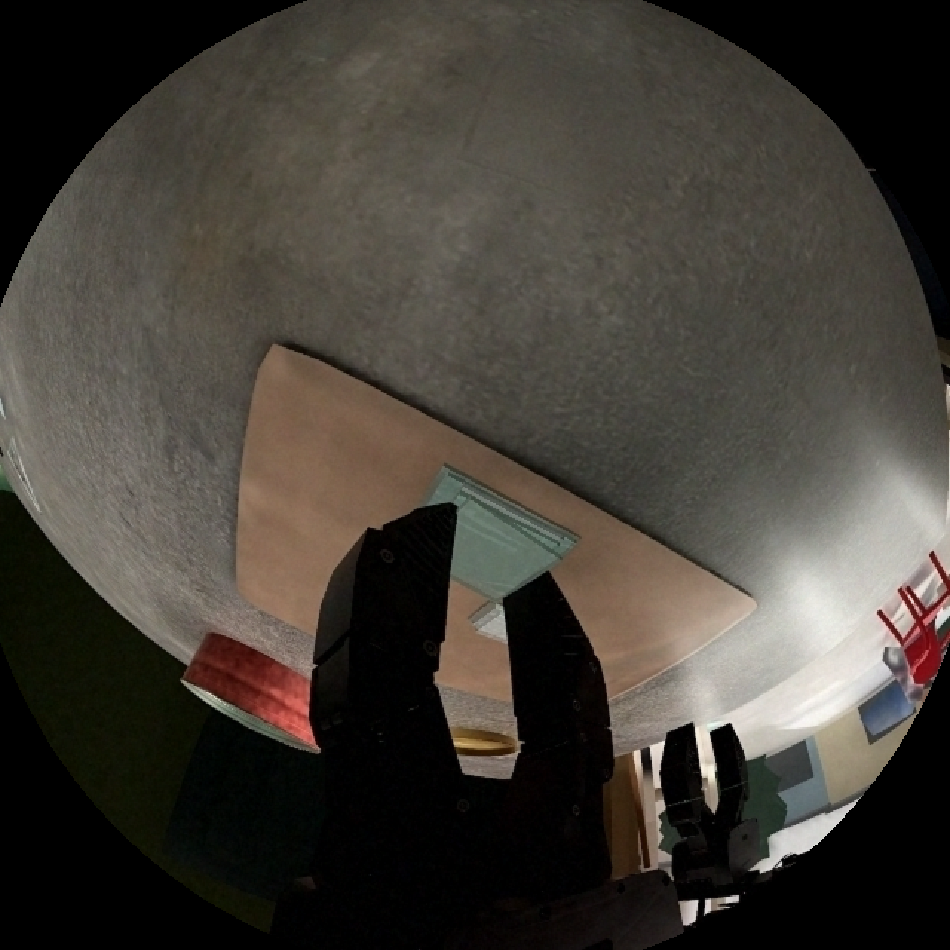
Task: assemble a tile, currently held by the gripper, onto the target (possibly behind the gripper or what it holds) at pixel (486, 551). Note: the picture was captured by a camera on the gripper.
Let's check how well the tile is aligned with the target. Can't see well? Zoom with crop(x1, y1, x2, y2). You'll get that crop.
crop(370, 410, 610, 650)
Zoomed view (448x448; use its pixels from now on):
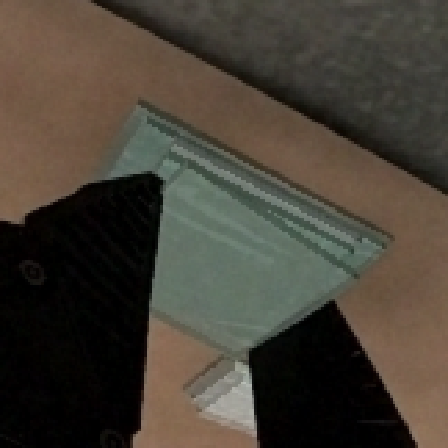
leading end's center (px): (216, 270)
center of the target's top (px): (217, 263)
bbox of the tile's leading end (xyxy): [80, 158, 357, 352]
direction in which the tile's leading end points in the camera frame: [0.10, -0.55, 0.83]
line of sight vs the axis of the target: 46°
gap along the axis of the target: 8.2 mm
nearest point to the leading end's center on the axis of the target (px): (215, 287)
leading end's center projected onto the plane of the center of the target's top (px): (219, 246)
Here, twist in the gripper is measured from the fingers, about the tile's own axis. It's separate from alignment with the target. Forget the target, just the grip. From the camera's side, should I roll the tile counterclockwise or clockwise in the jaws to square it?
clockwise
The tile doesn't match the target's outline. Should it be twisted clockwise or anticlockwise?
anticlockwise
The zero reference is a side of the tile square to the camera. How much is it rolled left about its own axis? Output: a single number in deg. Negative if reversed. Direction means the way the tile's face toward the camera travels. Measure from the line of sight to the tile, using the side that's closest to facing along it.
-35
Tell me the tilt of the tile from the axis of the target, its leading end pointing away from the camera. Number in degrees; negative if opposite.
0
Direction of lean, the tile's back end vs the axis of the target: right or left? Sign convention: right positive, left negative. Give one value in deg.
0
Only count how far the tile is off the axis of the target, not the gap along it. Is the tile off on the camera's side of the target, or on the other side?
the camera's side
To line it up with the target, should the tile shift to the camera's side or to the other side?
the other side
